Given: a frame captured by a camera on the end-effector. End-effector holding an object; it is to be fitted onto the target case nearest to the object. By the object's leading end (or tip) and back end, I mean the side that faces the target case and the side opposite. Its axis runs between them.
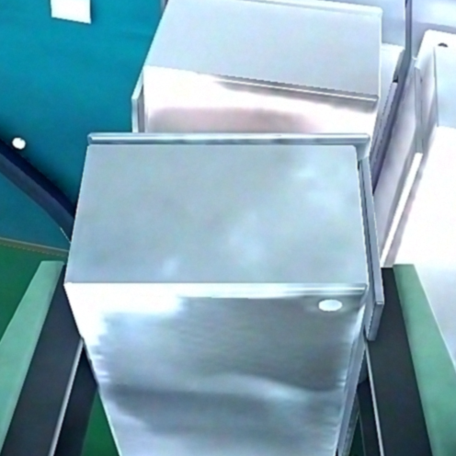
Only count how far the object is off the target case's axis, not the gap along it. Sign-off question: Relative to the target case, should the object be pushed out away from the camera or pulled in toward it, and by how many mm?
Out away from the camera, 3 mm
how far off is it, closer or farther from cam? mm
closer, 3 mm
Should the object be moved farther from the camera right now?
Yes
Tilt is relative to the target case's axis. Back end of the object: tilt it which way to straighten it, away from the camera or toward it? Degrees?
Toward the camera, 7.7°
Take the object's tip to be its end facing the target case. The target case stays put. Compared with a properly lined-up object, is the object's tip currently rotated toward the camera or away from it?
The tip is rotated 7.7° toward the camera.
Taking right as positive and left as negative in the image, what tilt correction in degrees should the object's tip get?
9.1°
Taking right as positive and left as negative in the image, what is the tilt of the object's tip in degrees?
-9.1°
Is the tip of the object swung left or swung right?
It's swung left.
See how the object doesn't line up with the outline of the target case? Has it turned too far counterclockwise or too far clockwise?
counterclockwise
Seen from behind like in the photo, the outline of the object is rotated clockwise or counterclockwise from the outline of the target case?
counterclockwise
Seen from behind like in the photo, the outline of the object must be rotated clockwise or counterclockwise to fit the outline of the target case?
clockwise
